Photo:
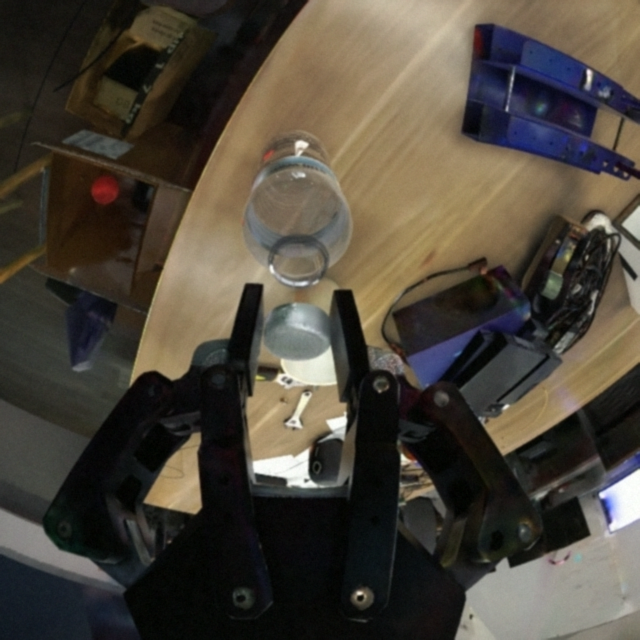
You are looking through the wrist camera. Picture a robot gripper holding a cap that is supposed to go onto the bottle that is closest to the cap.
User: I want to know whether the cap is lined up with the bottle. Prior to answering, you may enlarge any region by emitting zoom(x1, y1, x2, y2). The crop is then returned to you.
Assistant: zoom(240, 260, 410, 430)
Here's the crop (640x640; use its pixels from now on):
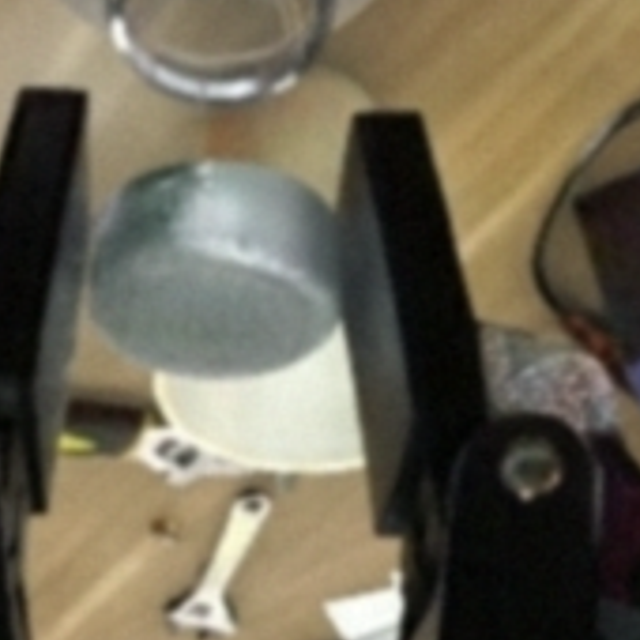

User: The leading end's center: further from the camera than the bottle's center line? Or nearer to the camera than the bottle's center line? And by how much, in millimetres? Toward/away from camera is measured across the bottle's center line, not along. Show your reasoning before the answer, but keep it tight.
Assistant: Leading end at [216, 236], bottle at [217, 48]
Gap along the axis ≈ 27.7 mm
Pushed straight on, it lands at [213, 75]
Its miss has a component of 27.3 px further from the camera
Scale that way ≈ 6.6 px/mm
Offset = 27.3 / 6.6 = 4.1 mm
Answer: Further, 4.1 mm

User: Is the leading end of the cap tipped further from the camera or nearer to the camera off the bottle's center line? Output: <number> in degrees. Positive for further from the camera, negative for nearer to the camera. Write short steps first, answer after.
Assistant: If it were straight, the cap would be seen about 45° from end-on
It's seen about 56° from end-on
Its tail end leans 56 - 45 = 11° further from the camera, so its leading end points nearer to the camera
Answer: -11
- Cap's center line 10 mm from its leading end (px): [216, 318]
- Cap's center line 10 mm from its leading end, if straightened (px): [218, 306]
